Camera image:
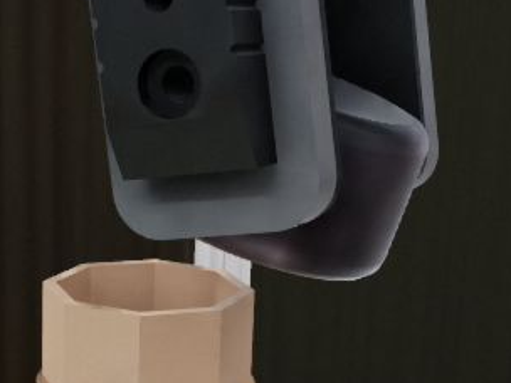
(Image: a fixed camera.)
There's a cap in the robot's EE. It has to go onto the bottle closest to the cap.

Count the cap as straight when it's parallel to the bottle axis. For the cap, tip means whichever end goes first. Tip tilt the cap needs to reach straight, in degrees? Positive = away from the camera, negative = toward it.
-1.9°
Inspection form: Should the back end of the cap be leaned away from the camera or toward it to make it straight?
The back end should be leaned 1.9° away from the camera.
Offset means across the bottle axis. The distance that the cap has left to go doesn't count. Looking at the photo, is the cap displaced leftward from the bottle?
No
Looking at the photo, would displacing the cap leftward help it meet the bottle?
Yes
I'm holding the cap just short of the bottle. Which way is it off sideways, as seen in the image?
Right.
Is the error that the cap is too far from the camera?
No
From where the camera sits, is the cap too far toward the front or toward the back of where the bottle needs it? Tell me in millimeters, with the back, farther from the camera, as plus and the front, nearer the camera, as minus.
-5.0 mm
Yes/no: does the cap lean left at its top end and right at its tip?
no
